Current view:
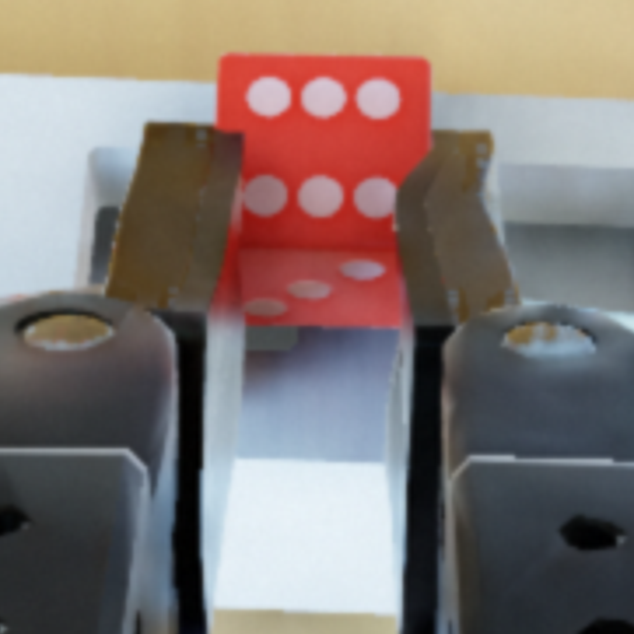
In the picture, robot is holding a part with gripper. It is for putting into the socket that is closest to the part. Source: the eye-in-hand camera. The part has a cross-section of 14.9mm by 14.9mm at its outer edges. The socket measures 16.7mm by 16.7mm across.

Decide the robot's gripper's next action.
Swing the part's back end 5° away from the viewer, pivoting on its lower end. Move the part 9.8 mm to the left and 1.5 mm away from the viewer. Then slide it straight in.
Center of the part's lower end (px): x=323, y=235
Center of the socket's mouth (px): x=190, y=246
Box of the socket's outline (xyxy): [67, 145, 308, 350]
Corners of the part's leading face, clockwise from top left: x=226, y=142, x=425, y=145, x=424, y=331, x=217, y=327
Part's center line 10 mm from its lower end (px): x=322, y=177
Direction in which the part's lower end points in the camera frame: [-0.02, 0.45, 0.89]
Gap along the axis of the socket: 3.6 mm
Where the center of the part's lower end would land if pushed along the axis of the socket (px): x=323, y=259
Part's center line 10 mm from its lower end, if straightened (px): x=324, y=164
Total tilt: 6°
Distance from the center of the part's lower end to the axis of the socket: 9.9 mm
